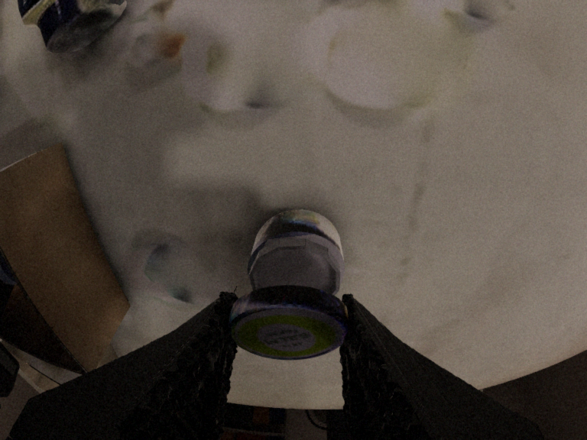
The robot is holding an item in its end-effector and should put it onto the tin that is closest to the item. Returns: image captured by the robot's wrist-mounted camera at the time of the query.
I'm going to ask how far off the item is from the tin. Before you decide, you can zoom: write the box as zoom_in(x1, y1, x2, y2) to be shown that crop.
zoom_in(210, 180, 400, 370)
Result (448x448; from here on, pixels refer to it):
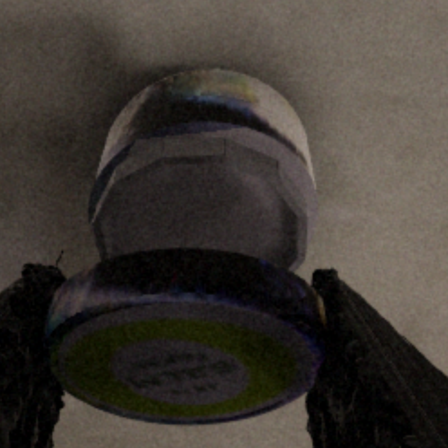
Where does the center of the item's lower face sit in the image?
[184, 332]
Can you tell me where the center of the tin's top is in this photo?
[200, 243]
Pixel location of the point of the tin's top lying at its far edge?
[195, 314]
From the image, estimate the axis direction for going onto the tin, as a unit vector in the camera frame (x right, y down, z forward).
[0.04, -0.49, 0.87]
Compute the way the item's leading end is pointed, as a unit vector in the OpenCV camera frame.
[0.02, -0.62, 0.79]
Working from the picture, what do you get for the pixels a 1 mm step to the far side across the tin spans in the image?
4.5
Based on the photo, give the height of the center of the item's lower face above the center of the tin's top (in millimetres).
17 mm
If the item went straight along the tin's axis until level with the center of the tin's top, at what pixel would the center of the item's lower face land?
[190, 253]
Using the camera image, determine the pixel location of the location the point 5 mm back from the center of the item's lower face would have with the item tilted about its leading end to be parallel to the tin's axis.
[182, 359]
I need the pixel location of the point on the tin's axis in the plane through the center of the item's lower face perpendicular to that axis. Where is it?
[196, 322]
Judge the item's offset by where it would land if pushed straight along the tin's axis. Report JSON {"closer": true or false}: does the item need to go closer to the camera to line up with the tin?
{"closer": true}
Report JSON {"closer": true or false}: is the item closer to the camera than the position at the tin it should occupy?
{"closer": false}
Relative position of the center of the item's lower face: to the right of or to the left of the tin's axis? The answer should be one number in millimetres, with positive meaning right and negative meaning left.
-2
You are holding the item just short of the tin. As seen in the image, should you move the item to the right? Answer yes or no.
Yes
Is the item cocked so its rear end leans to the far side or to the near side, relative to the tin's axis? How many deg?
Far side, 9 degrees
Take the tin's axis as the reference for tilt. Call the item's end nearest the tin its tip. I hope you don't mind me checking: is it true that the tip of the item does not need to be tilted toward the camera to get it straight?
Yes
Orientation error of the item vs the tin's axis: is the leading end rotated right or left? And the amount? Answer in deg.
Left, 1 degree
